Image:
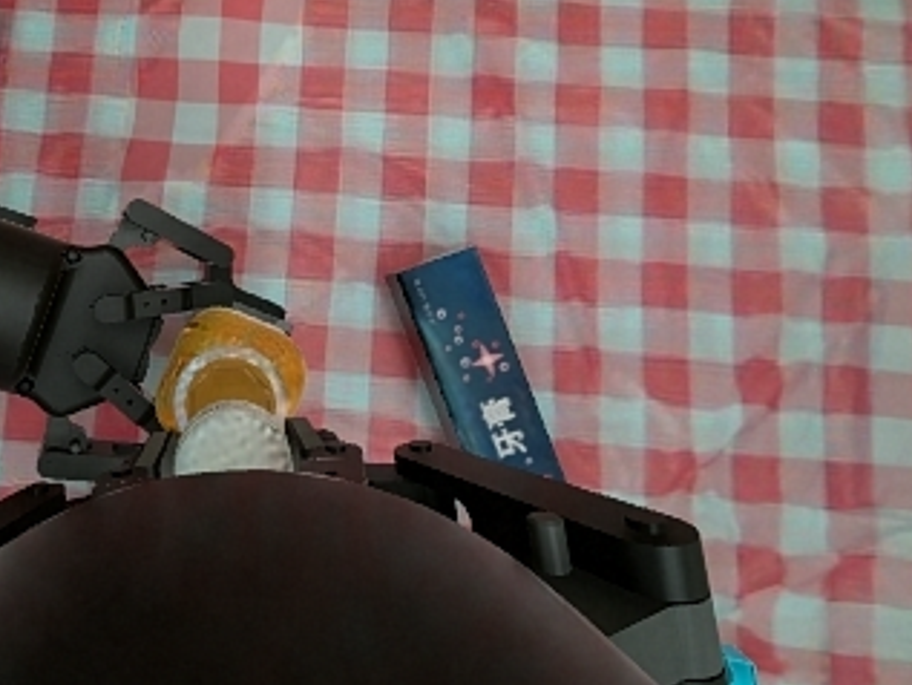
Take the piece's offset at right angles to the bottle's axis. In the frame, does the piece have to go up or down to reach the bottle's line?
It has to go up in the frame.
